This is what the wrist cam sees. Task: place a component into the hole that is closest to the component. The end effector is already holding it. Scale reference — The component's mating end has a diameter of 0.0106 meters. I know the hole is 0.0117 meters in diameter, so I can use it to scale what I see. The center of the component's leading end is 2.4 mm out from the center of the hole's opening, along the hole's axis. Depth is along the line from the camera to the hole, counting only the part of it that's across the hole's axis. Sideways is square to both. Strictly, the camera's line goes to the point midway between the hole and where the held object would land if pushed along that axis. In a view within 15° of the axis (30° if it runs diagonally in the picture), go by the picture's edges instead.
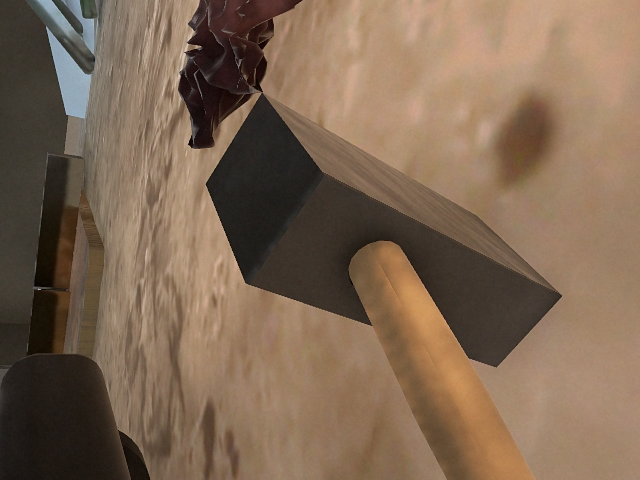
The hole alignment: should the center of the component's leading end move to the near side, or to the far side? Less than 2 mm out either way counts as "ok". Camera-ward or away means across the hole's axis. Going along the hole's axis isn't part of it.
far side
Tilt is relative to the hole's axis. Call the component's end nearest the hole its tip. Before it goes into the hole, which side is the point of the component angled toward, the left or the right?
It's angled toward the right.
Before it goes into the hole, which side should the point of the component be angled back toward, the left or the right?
It should be angled back toward the left.
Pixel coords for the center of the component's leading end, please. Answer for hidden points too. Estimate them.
x=376, y=264
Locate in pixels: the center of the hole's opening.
x=377, y=267
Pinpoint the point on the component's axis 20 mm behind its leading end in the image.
x=418, y=342
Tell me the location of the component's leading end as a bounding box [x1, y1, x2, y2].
[348, 240, 404, 287]
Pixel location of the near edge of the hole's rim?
x=363, y=249
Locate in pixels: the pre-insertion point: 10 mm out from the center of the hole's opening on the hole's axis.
x=400, y=301
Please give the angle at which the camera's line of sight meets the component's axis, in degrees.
43
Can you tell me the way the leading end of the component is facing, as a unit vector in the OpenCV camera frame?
[-0.25, -0.58, 0.78]
